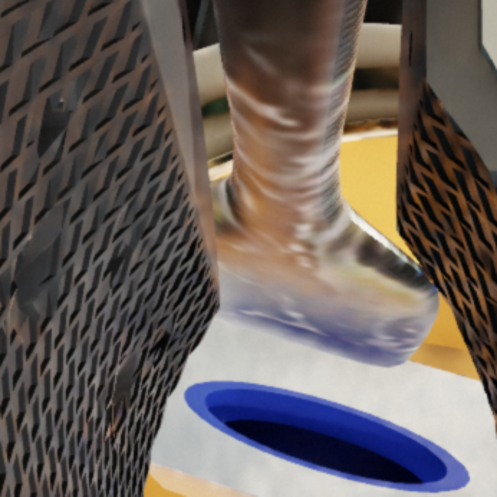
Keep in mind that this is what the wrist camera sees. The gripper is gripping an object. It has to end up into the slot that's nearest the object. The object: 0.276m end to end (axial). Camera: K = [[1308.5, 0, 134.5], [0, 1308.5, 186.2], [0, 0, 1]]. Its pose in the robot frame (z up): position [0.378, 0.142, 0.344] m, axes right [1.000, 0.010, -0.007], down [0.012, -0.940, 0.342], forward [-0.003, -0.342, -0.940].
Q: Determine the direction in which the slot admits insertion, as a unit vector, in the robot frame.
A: [0.13, -0.62, -0.77]
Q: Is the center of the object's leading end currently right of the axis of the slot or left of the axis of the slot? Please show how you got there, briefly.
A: Leading end at (285, 340), slot at (323, 435)
Gap along the axis ≈ 30.8 mm
Pushed straight in, it lands at (288, 376)
Its miss has a component of 32.7 px left
Scale that way ≈ 5.59 px/mm
Offset = 32.7 / 5.59 = 5.8 mm
Final answer: left
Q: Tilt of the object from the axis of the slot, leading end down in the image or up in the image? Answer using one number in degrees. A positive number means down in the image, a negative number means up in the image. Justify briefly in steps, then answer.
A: Leading end at (285, 340)
50 mm back along its center line: (286, 256)
If it were straight, that would be at (278, 254)
The difference has a component of 1.9 px down in the image
At about 7.77 px/mm, that's 1.9 / 7.77 = 0.2 mm
Its rear end leans asin(0.2 / 50) = 0° that way
Final answer: 0
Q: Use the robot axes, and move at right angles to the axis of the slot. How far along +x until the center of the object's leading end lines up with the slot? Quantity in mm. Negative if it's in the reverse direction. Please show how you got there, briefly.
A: Move right ≈ 5.9 mm, along [0.99, 0.09, 0.09]
Move down in the image ≈ 10.7 mm, along [0.01, -0.78, 0.63]
x: 5.9 × 0.99 + 10.7 × 0.01 = 5.9 mm
Final answer: 5.9
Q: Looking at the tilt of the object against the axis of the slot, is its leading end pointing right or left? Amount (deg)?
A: 1° left
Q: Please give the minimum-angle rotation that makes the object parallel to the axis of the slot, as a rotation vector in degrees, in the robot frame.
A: [0, -1, 1]
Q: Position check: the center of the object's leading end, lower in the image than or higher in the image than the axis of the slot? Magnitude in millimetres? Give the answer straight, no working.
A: 10.7 mm higher
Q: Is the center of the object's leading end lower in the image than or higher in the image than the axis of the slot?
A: higher
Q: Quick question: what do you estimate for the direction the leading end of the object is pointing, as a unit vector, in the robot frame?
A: [0.11, -0.62, -0.78]
